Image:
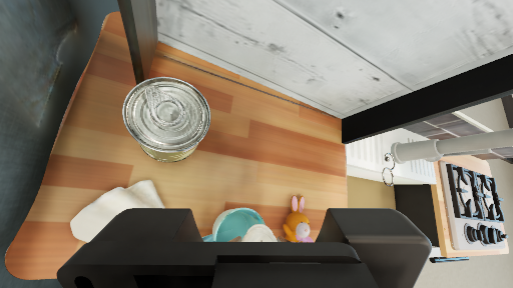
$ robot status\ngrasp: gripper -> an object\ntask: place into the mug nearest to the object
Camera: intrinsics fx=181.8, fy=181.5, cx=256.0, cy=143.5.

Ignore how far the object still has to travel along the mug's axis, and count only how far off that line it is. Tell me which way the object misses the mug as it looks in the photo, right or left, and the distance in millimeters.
Right, 13 millimeters
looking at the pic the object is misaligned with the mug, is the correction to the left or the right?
to the left
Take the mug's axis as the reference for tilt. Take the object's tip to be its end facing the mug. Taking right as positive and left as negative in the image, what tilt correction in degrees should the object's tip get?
-25°
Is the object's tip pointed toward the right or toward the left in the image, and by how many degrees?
Toward the right, 25°
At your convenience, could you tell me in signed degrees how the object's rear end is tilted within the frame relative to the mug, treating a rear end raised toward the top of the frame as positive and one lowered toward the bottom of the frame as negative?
+7°
